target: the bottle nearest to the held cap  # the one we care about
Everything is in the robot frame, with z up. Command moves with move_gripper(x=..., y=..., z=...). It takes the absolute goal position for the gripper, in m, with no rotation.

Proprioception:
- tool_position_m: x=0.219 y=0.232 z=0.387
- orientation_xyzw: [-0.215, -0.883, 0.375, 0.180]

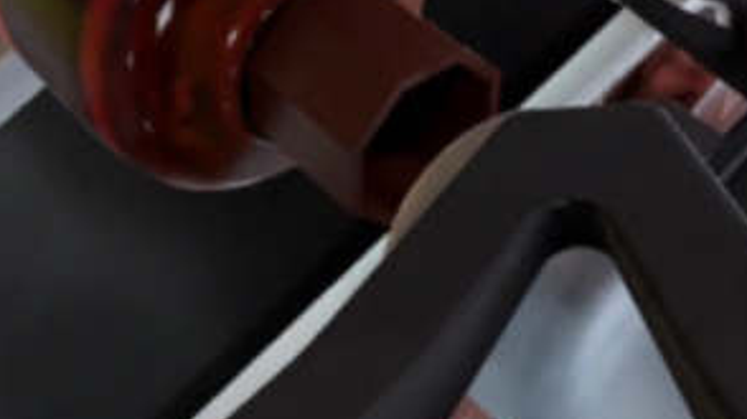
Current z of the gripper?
0.387

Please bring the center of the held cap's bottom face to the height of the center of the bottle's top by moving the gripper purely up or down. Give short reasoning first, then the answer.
Now at x=0.219 y=0.232 z=0.387
Move by x=0.000 y=0.000 z=-0.011
x: 0.219 + 0.000 = 0.219
y: 0.232 + 0.000 = 0.232
z: 0.387 - 0.011 = 0.376
=> move_gripper(x=0.219, y=0.232, z=0.376)

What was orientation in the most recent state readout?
[-0.215, -0.883, 0.375, 0.180]
